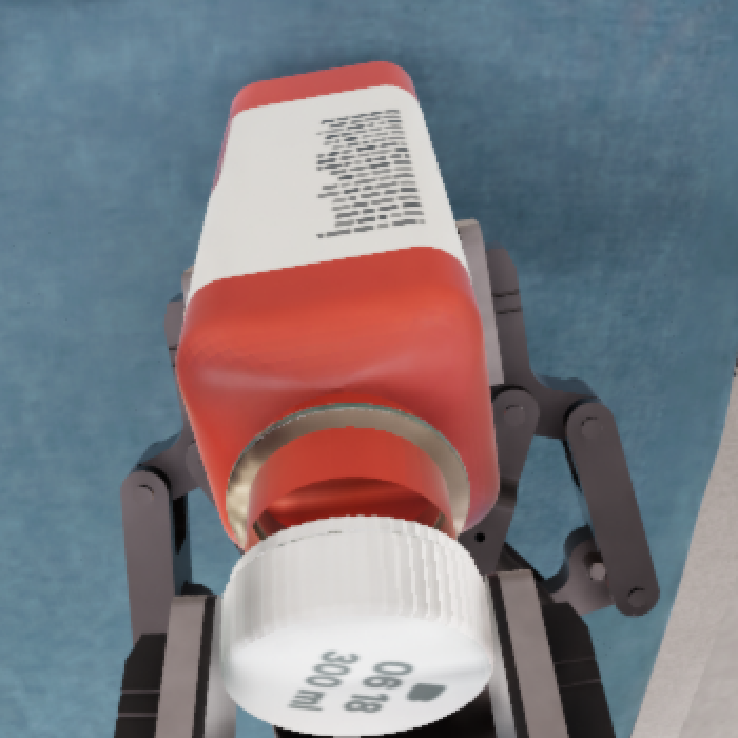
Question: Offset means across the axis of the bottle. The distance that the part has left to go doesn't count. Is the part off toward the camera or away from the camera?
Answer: toward the camera

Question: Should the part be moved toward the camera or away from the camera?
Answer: away from the camera

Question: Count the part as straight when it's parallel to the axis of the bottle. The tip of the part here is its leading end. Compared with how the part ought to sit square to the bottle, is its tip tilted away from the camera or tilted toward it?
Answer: Toward it

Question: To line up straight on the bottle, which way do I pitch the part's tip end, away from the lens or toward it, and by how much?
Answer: Away from the lens, 12°
